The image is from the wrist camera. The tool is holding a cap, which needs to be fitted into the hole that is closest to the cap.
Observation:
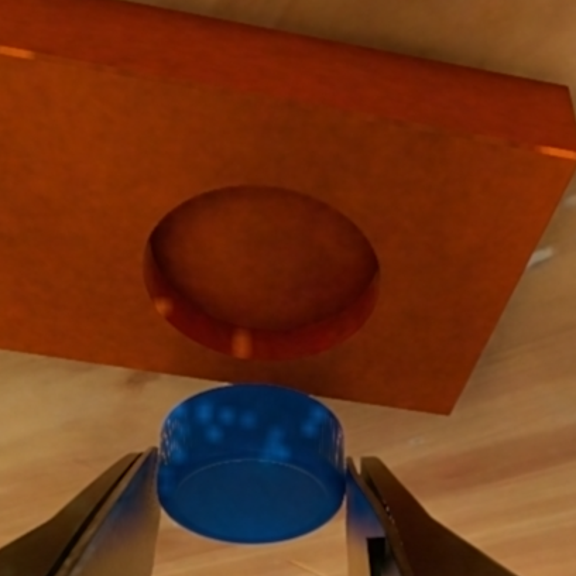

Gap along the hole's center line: 12.5 mm
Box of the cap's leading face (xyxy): [159, 382, 343, 490]
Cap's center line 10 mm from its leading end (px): x=251, y=492

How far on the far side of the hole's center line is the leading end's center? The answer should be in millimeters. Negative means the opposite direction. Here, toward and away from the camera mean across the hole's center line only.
24.0

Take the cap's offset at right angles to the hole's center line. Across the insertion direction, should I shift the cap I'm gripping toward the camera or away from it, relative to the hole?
I should shift it toward the camera.
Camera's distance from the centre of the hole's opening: 13.6 cm

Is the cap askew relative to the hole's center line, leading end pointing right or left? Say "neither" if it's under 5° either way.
neither

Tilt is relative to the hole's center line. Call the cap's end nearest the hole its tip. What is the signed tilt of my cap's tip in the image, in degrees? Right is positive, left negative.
-4°
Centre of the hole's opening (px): x=261, y=282
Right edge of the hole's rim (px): x=379, y=295
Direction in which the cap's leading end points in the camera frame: [-0.02, -0.80, 0.60]
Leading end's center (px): x=252, y=440
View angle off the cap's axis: 55°
